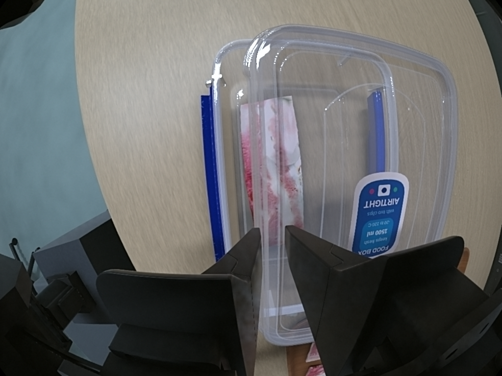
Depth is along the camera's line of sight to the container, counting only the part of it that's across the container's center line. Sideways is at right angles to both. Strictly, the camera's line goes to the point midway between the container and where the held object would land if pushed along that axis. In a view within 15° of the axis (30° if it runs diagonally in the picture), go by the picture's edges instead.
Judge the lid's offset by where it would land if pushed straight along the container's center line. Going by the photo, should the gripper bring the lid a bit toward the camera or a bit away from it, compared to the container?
A bit toward the camera, 25.0 mm.

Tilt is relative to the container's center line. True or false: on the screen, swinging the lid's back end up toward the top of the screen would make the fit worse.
False

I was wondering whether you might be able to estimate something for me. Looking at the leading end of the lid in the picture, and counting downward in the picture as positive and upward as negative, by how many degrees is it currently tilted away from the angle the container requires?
-5.3°
